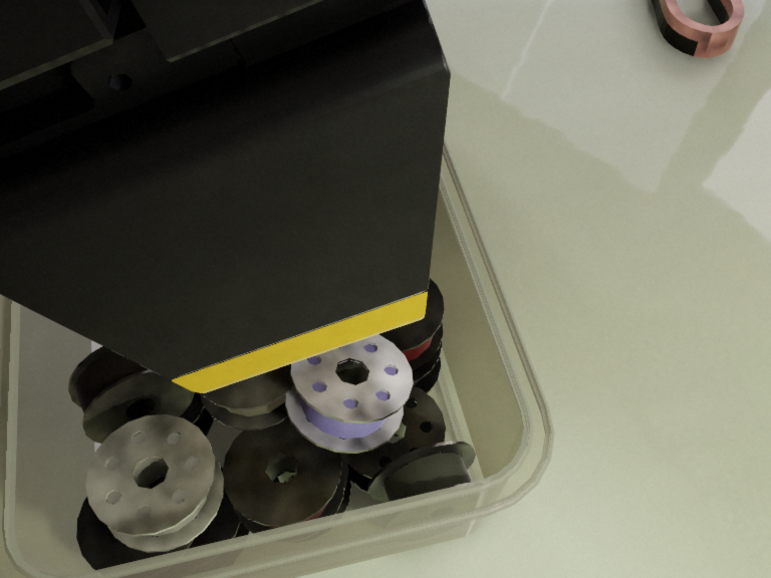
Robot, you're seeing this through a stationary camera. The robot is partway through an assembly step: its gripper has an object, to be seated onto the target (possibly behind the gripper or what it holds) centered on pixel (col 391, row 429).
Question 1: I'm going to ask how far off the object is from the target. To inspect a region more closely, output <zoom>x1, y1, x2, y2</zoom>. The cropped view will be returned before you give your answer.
<zoom>200, 238, 540, 578</zoom>
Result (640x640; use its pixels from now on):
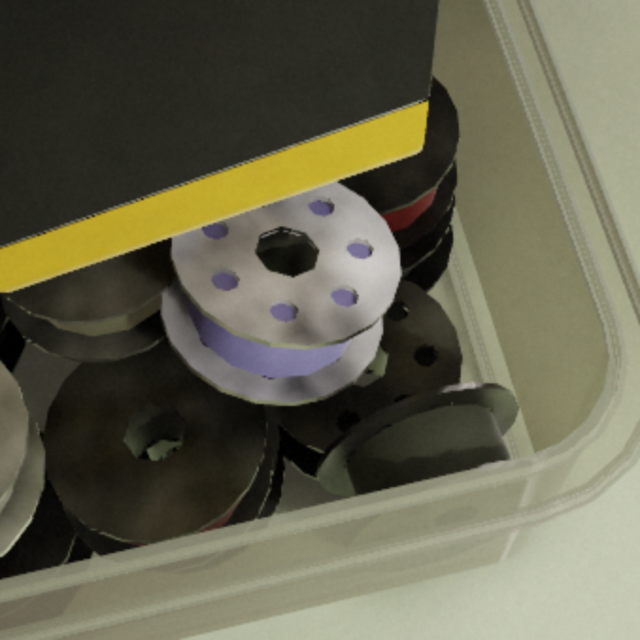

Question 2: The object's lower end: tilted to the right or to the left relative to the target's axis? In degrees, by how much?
Left, 13°

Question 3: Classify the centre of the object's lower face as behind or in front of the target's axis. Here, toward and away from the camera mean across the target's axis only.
In front

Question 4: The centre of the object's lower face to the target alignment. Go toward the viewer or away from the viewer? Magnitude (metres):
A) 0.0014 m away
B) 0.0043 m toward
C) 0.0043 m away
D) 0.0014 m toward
A

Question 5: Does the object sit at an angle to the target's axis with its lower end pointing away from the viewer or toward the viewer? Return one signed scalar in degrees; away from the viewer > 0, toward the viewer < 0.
-10

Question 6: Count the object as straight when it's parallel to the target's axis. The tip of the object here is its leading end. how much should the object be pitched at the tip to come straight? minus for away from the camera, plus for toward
-10°
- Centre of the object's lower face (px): (272, 312)
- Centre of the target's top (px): (359, 359)
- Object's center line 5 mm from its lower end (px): (280, 278)
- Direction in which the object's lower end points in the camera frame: [-0.19, 0.72, 0.67]
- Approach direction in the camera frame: [0.03, 0.58, 0.82]
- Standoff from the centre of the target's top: 0.0147 m
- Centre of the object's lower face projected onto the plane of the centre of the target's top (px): (281, 380)
